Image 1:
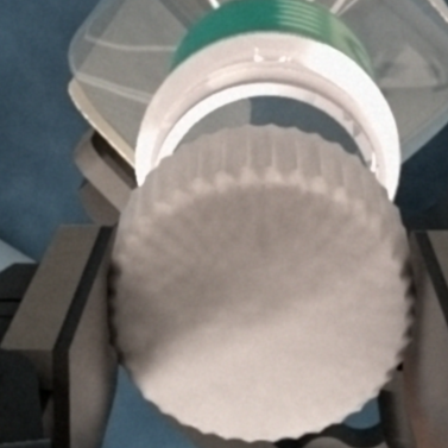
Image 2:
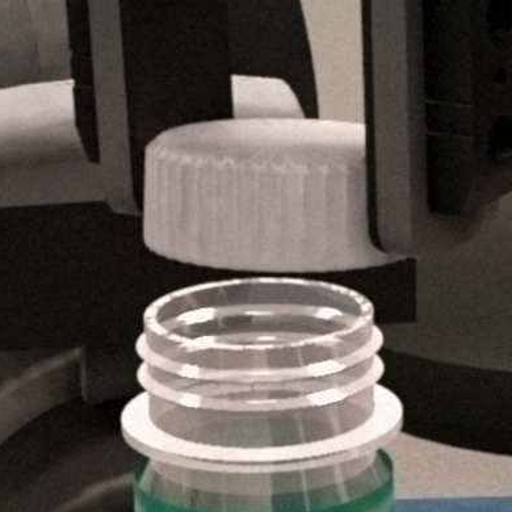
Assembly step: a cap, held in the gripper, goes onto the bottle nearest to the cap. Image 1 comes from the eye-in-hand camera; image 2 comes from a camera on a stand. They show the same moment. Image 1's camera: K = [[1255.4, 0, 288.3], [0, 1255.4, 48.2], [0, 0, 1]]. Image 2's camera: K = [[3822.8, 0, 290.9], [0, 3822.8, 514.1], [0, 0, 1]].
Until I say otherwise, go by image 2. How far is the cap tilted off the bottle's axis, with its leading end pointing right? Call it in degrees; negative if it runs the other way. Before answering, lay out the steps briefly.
Leading end at [283, 244]
10 mm back along its center line: [284, 169]
If it were straight, that would be at [280, 171]
The difference has a component of 3.4 px right
At about 7.6 px/mm, that's 3.4 / 7.6 = 0.4 mm
Its back end leans asin(0.4 / 10) = 2° that way, so its leading end points left
Answer: -2
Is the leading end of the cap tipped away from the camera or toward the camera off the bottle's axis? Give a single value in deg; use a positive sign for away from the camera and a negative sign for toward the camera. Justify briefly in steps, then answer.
Leading end at [283, 244]
10 mm back along its center line: [284, 169]
If it were straight, that would be at [280, 171]
The difference has a component of 2.1 px away from the camera
At about 2.09 px/mm, that's 2.1 / 2.09 = 1.0 mm
Its back end leans asin(1.0 / 10) = 6° that way, so its leading end points toward the camera
Answer: -6
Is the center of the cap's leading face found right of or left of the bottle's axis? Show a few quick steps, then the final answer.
Leading end at [283, 244], bottle at [258, 312]
Gap along the axis ≈ 8.0 mm
Pushed straight on, it lands at [284, 302]
Its miss has a component of 26.6 px right
Scale that way ≈ 7.54 px/mm
Offset = 26.6 / 7.54 = 3.5 mm
Answer: Right
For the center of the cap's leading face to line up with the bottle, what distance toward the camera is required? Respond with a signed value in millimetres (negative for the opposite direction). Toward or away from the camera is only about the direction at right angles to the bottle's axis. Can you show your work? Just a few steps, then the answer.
Image 2: leading end at [283, 244], bottle at [258, 312]
Image 1: leading end at [260, 257], bottle at [266, 195]
Let g be the gap along the axis, d the offset away from image 2's camera, and s the offset to the right in image 2
s ≈ 3.5 mm
In image 2 it looks 8.9 mm out along the axis: 0.95 g + 0.31 d = 8.9
In image 1 it looks 7.8 mm out along the axis: 0.33 g + 0.76 d + 0.56 s = 7.8
Solving: g = 8.0 mm, d = 4.2 mm
Answer: 4.2
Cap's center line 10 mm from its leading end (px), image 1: [260, 297]
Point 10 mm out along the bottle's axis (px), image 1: [265, 222]
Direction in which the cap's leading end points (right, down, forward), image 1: [-0.02, -0.32, 0.95]
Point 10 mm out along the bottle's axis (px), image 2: [256, 239]
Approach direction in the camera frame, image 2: [0.03, 0.93, 0.36]
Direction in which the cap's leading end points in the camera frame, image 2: [-0.02, 0.96, 0.26]
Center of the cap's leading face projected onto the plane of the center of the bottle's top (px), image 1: [262, 234]
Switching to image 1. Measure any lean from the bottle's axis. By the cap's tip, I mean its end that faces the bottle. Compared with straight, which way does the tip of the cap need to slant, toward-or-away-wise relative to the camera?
Away from the camera
